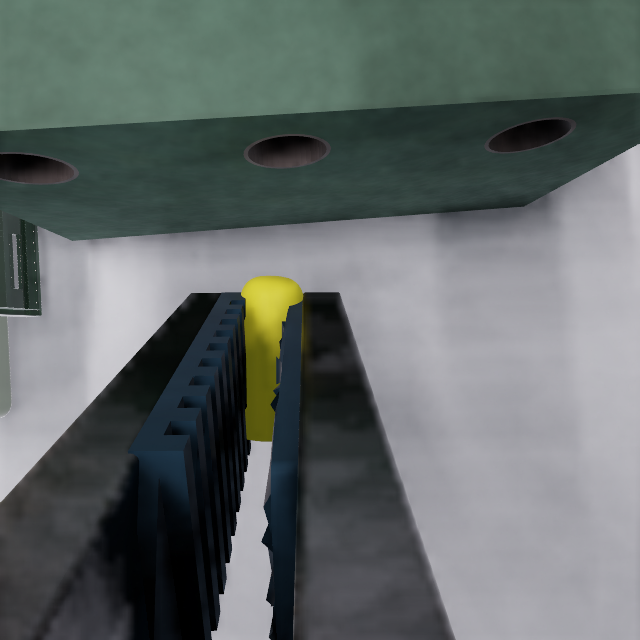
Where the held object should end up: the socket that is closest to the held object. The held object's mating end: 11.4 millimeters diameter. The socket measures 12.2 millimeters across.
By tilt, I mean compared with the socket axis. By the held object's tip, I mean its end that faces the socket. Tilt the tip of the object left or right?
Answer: Left
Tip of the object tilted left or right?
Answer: Right
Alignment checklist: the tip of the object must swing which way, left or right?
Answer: left
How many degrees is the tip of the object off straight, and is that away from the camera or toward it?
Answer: 12°, toward the camera
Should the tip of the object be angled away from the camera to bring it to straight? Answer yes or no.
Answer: yes
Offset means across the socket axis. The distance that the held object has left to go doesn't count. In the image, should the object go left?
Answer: No
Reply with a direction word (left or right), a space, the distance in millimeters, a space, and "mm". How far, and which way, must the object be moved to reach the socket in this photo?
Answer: right 3.9 mm
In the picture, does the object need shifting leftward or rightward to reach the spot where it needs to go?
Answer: It needs shifting rightward.
